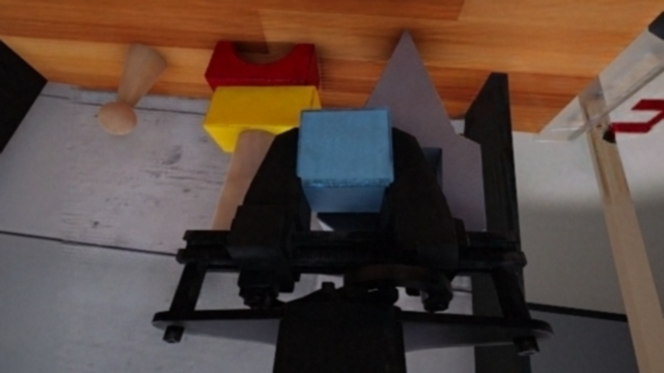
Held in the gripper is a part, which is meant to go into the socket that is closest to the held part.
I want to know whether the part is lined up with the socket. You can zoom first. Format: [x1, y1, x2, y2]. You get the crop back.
[250, 53, 570, 373]
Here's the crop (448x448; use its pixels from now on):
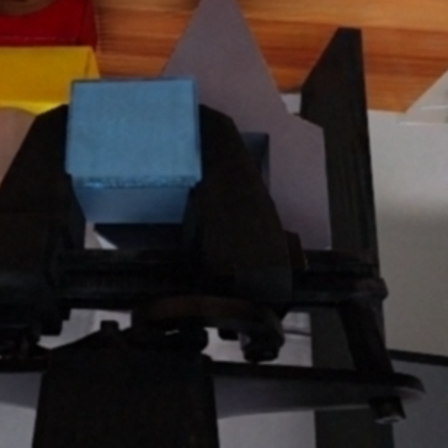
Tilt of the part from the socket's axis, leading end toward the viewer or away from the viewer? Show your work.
If it were straight, the part would be seen about 28° from end-on
It's seen about 23° from end-on
Its tail end leans 28 - 23 = 5° toward the viewer, so its leading end points away from the viewer
Answer: Away
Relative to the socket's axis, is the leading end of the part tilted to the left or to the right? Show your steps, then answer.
Leading end at [136, 177]
20 mm back along its center line: [133, 145]
If it were straight, that would be at [126, 141]
The difference has a component of 6.9 px to the right
At about 4.01 px/mm, that's 6.9 / 4.01 = 1.7 mm
Its tail end leans asin(1.7 / 20) = 5° that way, so its leading end points to the left
Answer: Left
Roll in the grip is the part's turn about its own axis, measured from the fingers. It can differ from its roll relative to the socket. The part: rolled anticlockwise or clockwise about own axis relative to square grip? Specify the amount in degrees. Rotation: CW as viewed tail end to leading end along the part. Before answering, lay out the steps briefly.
Across its leading end, its midline runs from [84, 177] to [188, 176]
Square in the fingers, that would run from [84, 177] to [188, 176]
So it's rolled about 0°
Answer: 0 degrees
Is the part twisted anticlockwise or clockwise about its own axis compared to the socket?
Anticlockwise
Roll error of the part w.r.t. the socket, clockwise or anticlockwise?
Anticlockwise
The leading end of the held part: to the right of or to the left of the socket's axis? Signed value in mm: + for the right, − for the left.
-21.0
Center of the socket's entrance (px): [208, 178]
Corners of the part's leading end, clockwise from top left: [86, 134], [186, 132], [191, 224], [82, 224]
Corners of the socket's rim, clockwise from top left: [156, 130], [269, 132], [270, 235], [145, 226]
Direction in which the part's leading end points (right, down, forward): [0.08, 0.37, 0.93]
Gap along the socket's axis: 6.0 mm
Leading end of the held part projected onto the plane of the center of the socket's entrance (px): [138, 186]
